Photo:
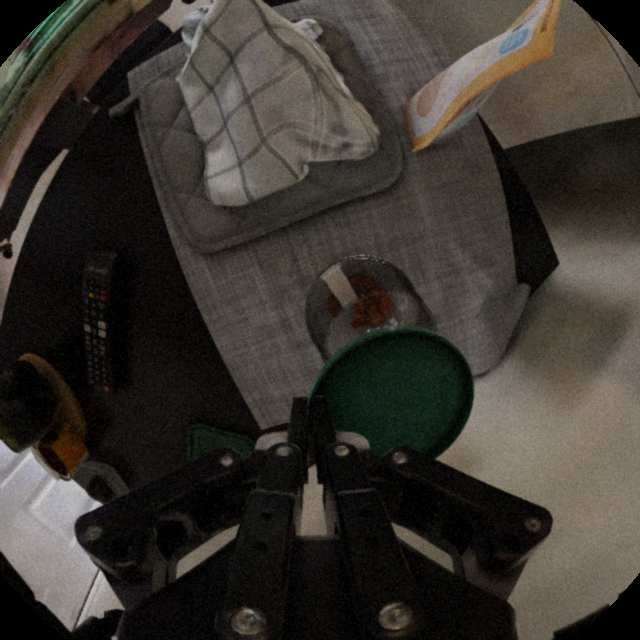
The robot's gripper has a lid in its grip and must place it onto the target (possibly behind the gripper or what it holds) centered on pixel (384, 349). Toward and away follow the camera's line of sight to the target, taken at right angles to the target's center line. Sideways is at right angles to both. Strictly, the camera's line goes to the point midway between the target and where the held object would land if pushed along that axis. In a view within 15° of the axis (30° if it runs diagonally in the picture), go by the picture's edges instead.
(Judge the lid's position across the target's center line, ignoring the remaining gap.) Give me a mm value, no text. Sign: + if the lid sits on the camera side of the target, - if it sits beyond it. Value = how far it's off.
-17.0
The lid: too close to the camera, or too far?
Too far
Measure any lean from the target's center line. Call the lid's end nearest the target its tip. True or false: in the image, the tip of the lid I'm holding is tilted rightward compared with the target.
False
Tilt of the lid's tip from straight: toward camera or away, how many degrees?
Away, 3.9°
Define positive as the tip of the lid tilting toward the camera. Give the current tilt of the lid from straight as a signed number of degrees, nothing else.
-3.9
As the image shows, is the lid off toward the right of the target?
No
